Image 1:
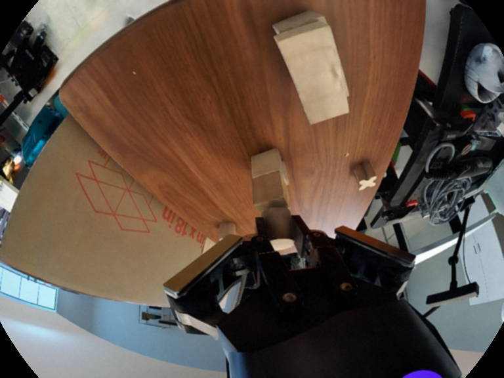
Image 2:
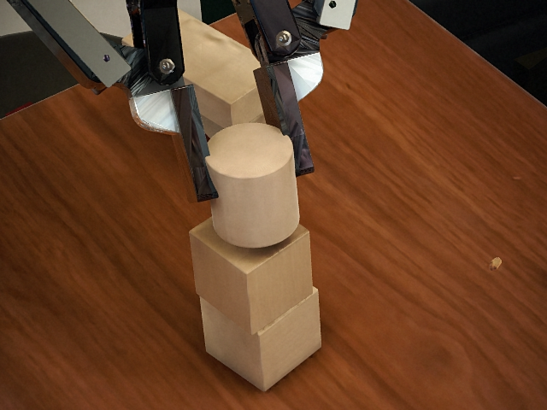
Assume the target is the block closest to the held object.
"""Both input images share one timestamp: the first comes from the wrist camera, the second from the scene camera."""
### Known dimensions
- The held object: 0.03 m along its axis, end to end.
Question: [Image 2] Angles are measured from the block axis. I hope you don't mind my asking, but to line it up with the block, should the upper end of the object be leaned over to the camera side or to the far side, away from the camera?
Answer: Camera side
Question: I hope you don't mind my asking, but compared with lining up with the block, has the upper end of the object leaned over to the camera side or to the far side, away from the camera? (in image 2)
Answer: Far side
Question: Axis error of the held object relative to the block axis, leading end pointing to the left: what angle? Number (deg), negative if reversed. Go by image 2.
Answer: -1
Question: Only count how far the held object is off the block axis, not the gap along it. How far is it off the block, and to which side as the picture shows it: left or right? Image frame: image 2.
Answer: 3 mm to the right
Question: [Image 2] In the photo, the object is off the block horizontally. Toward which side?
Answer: The right side
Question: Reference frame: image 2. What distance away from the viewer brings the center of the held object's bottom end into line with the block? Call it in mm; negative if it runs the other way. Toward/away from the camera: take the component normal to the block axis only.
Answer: 2
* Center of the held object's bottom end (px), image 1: (275, 214)
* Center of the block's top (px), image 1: (272, 208)
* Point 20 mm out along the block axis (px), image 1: (275, 228)
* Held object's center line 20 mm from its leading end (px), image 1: (278, 234)
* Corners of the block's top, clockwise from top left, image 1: (252, 205), (283, 197), (291, 211), (263, 217)
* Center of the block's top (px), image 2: (249, 230)
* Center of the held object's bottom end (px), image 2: (256, 220)
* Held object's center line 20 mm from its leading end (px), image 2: (251, 173)
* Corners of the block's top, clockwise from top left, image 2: (187, 230), (251, 188), (311, 230), (246, 274)
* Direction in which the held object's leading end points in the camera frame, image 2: [0.07, 0.77, 0.64]
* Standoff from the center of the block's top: 6 mm
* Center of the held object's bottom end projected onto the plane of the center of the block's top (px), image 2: (257, 232)
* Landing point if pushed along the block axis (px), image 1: (275, 209)
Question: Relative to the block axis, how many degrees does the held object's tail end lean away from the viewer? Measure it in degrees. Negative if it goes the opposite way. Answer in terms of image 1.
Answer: -3
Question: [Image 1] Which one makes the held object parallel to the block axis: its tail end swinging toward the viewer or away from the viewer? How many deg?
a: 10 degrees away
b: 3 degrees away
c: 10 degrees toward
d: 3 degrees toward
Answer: b
